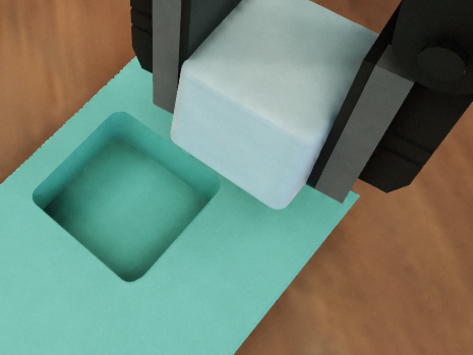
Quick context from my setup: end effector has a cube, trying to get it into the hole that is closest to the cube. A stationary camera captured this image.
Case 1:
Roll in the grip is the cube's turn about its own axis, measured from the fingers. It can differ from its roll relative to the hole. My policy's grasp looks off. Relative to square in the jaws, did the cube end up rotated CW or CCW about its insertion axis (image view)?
CW
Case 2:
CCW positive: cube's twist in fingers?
-5.4°
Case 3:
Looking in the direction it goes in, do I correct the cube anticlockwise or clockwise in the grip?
anticlockwise
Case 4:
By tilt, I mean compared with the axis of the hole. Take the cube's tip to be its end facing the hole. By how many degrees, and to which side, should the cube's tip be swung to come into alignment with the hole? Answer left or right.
4.2 degrees, left
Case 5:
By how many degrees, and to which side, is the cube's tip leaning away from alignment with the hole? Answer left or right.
4.2 degrees, right
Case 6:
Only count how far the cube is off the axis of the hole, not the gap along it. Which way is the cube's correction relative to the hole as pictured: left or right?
Left
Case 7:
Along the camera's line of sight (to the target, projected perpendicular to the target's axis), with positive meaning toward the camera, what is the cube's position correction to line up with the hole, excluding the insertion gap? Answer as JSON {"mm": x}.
{"mm": 8.4}
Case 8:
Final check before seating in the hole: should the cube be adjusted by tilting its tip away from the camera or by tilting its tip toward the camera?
It should be adjusted by tilting its tip 2.8° away from the camera.
